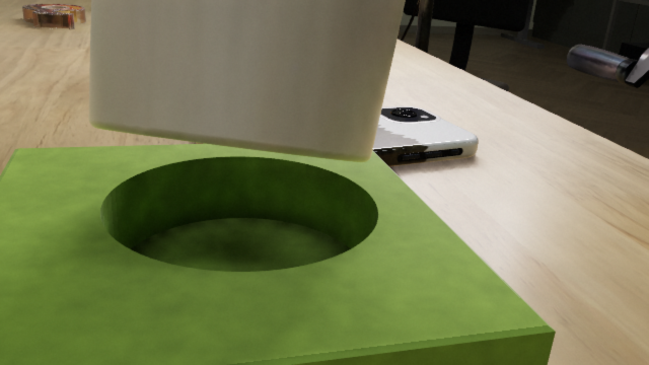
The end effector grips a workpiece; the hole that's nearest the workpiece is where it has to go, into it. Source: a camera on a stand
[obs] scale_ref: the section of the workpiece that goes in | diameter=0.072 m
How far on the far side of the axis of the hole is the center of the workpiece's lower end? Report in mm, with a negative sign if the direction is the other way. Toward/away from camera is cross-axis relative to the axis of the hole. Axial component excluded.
-5.8
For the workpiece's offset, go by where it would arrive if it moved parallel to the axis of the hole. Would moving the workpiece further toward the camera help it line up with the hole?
No
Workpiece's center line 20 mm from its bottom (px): (243, 65)
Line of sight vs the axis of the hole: 66°
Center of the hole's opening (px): (243, 202)
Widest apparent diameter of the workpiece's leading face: 283 px
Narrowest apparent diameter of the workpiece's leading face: 4 px
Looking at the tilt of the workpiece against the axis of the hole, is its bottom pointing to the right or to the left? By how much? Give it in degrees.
6° left
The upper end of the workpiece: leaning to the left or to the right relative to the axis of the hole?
Right
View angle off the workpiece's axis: 89°
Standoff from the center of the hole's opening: 18.2 mm
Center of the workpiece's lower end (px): (234, 145)
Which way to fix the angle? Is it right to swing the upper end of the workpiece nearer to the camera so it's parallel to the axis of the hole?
Yes
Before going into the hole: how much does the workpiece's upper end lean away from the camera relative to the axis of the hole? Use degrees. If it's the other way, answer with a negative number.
18
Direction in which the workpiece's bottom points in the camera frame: [-0.13, 0.99, 0.05]
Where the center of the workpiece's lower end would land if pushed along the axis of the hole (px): (233, 211)
